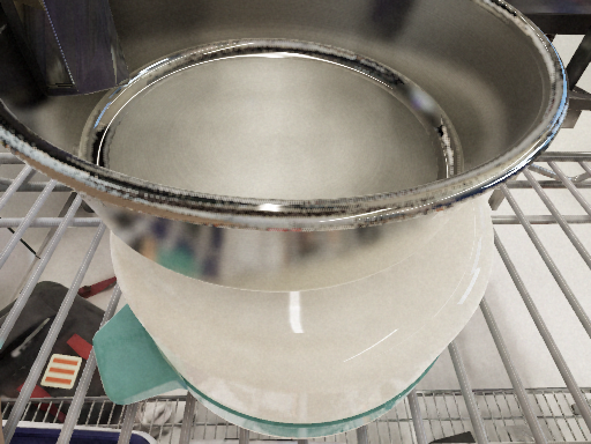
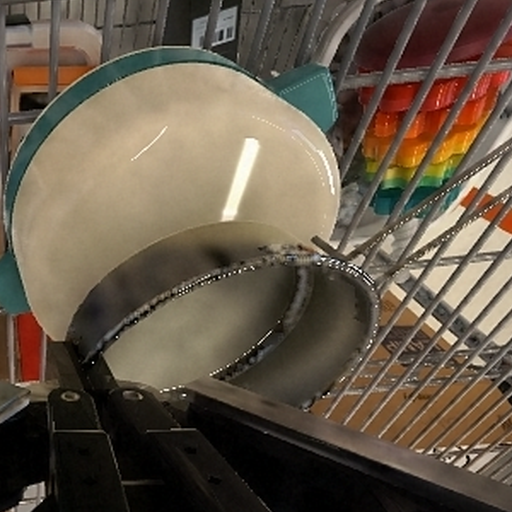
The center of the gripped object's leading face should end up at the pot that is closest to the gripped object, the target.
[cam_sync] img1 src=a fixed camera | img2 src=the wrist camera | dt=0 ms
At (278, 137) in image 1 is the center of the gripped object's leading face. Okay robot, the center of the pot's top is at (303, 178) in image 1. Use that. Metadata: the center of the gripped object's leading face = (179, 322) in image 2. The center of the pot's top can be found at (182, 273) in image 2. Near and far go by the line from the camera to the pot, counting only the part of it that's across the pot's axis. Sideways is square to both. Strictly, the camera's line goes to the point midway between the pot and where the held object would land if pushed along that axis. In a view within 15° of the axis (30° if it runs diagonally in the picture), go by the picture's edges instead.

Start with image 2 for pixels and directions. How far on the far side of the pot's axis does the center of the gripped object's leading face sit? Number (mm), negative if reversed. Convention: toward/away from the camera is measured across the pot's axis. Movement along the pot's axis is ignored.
1.3

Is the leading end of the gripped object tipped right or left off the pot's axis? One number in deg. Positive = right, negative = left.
-1

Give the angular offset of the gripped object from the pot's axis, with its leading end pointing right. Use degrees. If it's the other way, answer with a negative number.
-1

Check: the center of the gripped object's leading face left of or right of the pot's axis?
Left

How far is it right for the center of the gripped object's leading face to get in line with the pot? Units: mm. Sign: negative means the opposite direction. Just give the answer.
9.5

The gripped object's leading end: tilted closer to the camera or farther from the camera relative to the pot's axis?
Closer

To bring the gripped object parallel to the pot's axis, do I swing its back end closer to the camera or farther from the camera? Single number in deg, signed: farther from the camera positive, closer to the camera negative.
-3
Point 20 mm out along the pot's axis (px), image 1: (305, 122)
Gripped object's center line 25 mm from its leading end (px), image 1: (281, 32)
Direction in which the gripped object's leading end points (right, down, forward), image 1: [-0.06, 0.61, 0.79]
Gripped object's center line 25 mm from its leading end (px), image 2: (211, 373)
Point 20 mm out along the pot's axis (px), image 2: (203, 306)
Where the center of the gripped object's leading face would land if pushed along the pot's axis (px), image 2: (160, 289)
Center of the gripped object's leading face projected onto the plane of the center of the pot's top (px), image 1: (280, 193)

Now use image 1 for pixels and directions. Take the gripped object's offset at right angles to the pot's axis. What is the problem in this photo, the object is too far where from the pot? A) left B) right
A

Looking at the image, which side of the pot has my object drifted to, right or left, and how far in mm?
Left, 7.1 mm
